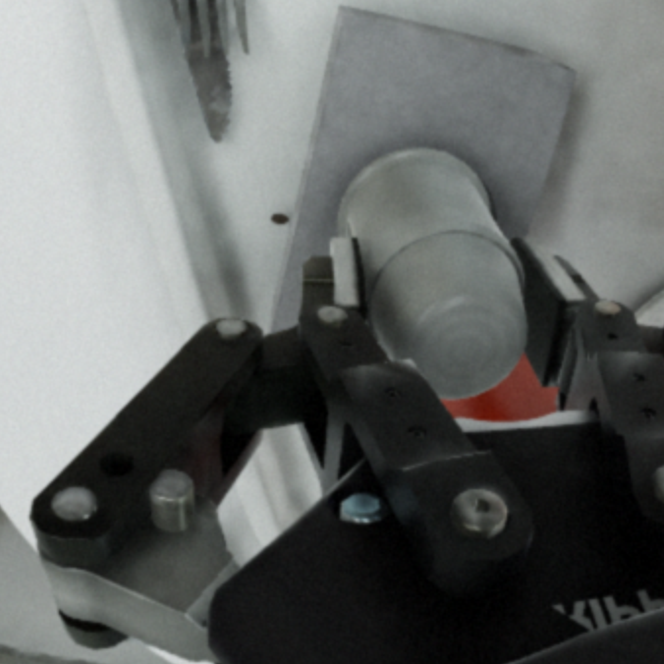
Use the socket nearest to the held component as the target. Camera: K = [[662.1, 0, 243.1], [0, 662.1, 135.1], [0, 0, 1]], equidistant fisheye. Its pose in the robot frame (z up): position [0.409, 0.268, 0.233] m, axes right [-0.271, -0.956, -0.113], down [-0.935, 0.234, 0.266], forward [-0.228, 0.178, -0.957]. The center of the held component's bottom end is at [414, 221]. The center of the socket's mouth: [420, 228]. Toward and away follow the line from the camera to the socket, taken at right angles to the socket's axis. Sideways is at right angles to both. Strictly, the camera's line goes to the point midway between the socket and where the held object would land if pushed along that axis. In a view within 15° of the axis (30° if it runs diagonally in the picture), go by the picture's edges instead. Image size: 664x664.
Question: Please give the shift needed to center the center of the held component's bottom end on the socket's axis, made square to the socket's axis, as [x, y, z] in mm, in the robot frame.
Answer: [-4.2, -1.7, 0.0]
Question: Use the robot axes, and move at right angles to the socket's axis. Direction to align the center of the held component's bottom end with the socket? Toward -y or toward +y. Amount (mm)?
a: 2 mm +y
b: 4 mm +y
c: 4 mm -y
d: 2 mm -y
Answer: d
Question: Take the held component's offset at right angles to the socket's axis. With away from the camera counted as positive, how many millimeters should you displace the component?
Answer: 4 mm
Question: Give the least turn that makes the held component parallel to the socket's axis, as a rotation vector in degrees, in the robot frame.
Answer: [-1, 0, 0]
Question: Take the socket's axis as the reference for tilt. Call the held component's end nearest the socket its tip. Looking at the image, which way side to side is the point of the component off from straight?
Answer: Left
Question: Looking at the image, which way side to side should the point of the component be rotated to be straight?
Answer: Right
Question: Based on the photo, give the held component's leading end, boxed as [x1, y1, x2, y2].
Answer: [337, 146, 488, 289]
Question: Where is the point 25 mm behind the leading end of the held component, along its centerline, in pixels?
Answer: [428, 256]
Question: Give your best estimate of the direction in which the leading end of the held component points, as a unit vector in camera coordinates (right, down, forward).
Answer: [0.09, -0.25, 0.96]
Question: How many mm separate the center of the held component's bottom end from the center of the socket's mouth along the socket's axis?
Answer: 3 mm
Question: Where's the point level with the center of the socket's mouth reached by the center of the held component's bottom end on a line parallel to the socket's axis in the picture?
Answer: [412, 217]
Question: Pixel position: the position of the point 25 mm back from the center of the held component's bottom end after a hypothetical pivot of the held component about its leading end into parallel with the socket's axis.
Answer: [425, 257]
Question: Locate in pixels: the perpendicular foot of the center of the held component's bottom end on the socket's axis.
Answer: [422, 232]
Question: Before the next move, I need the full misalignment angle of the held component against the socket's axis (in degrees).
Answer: 2°
